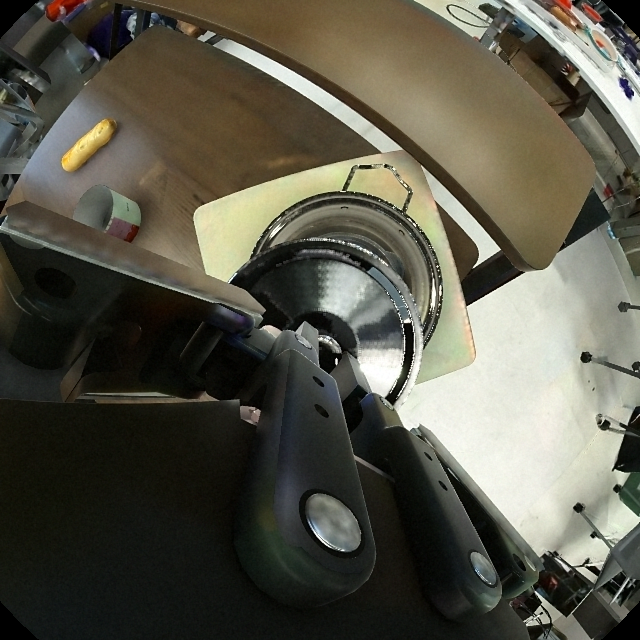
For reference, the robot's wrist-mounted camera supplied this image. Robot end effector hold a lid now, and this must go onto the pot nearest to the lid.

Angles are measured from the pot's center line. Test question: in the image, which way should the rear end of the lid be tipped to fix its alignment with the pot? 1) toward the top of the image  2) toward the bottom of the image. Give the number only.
1
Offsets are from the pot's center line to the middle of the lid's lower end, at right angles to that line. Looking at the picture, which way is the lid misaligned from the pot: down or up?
Down
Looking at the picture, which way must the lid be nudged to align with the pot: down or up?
Up
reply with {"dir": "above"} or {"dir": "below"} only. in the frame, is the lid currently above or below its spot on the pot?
{"dir": "below"}
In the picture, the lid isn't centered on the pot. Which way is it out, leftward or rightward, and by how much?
Leftward, 13.8 mm
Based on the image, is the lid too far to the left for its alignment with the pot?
Yes
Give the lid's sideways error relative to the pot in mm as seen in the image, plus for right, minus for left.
-13.8 mm
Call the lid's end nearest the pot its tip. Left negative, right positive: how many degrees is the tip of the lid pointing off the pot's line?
-6°
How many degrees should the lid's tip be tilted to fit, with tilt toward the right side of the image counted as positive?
6°
